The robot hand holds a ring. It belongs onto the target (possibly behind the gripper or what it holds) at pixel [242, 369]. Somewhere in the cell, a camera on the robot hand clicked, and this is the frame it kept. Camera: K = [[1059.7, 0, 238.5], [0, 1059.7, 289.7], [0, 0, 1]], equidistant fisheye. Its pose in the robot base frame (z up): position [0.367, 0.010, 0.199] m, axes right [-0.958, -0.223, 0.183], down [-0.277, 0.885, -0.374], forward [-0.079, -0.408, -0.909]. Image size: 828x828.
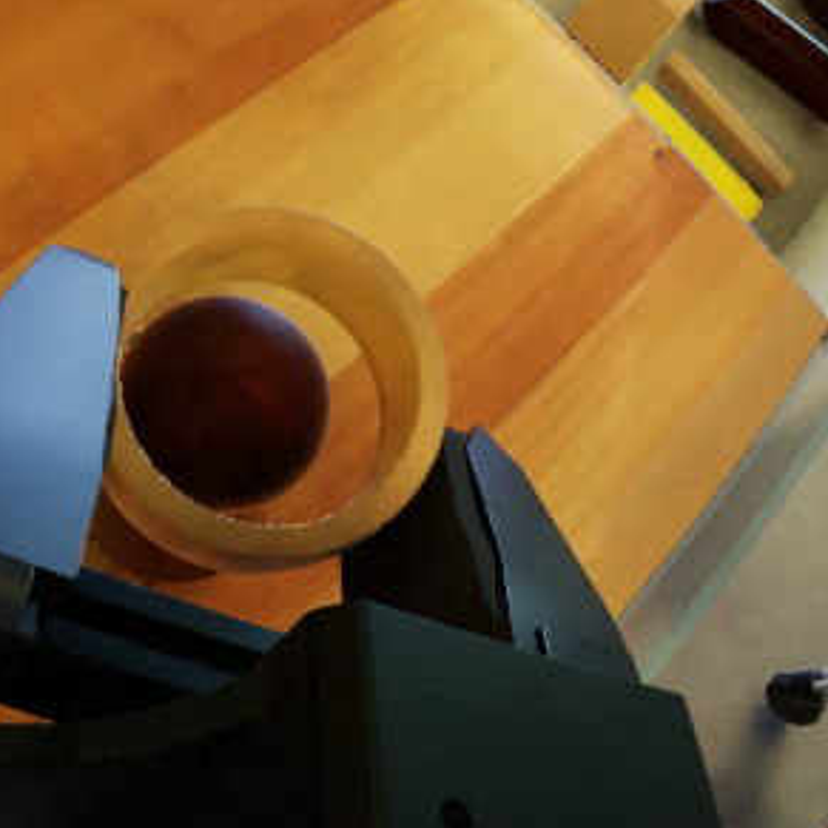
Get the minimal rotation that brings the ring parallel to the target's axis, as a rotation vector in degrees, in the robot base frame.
[1, 0, 0]
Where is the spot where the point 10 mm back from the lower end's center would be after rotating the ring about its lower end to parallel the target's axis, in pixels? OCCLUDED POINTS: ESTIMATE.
(265, 384)
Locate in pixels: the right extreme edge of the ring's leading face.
(407, 415)
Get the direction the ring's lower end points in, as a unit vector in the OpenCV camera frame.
[-0.17, 0.36, 0.92]
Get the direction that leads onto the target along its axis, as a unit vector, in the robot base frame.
[0.00, 0.00, -1.00]
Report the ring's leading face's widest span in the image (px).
331
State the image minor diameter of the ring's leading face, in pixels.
313
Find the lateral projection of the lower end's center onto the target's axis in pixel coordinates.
(247, 362)
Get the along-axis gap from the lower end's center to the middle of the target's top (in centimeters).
0.30
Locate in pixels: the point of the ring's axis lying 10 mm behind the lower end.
(264, 386)
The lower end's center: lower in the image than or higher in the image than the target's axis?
lower
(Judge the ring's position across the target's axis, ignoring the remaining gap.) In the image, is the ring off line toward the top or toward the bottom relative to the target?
Toward the bottom
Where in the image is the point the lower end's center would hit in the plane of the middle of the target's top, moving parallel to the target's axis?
(243, 415)
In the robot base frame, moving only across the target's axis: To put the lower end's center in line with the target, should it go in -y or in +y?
-y
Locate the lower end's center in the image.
(248, 408)
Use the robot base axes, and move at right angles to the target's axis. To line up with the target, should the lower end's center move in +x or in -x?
+x
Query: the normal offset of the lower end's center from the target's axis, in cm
0.60
